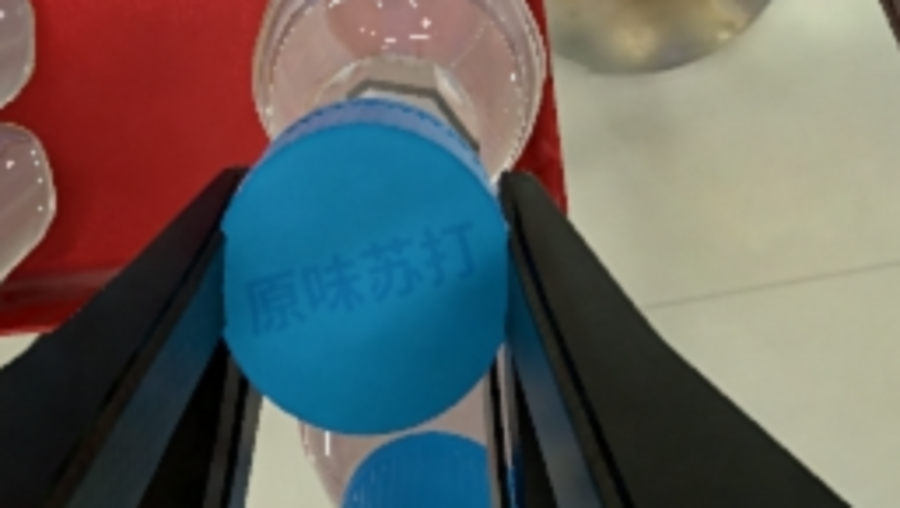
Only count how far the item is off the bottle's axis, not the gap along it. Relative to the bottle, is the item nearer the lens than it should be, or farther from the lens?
Farther
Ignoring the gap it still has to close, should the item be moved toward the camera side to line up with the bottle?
Yes
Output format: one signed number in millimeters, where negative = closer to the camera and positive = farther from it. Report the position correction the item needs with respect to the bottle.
-2.5
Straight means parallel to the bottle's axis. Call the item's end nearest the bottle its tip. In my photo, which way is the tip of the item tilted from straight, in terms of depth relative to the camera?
Away from the camera
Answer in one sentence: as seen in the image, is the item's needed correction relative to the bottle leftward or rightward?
Its needed correction is rightward.
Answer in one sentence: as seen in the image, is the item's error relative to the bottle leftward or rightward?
Its error is leftward.
